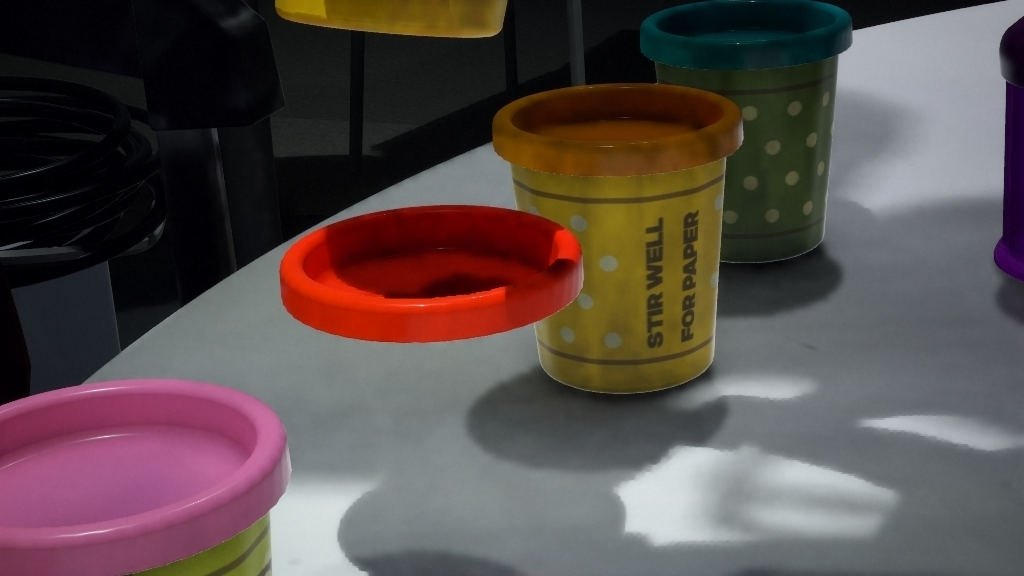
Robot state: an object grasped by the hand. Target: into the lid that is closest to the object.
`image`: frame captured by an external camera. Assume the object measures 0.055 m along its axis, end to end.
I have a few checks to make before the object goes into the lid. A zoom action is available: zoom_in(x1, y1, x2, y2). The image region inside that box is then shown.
zoom_in(270, 0, 740, 470)
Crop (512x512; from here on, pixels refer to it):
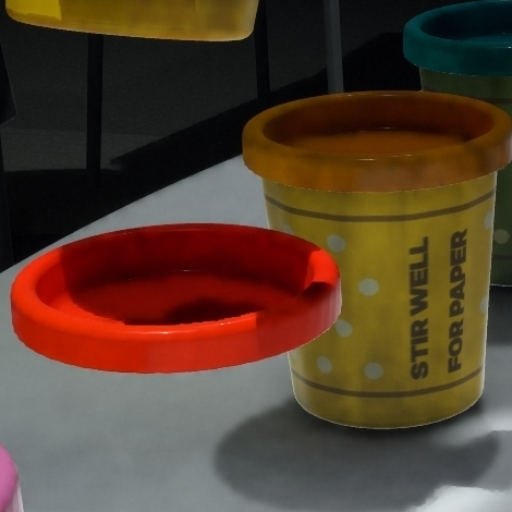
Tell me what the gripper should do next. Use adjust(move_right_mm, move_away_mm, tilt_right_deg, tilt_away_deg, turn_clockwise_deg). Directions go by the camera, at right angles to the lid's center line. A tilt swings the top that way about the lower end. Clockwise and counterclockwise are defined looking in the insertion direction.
adjust(4.2, -4.4, -10, -9, 0)
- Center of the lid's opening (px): (175, 274)
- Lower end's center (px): (128, 30)
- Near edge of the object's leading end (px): (131, 38)
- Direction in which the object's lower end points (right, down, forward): [-0.10, 0.98, 0.18]
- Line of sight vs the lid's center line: 71°
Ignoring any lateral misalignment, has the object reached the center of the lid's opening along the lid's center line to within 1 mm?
No
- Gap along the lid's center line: 37.8 mm
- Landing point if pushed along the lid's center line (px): (147, 266)
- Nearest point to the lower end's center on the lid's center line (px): (157, 35)
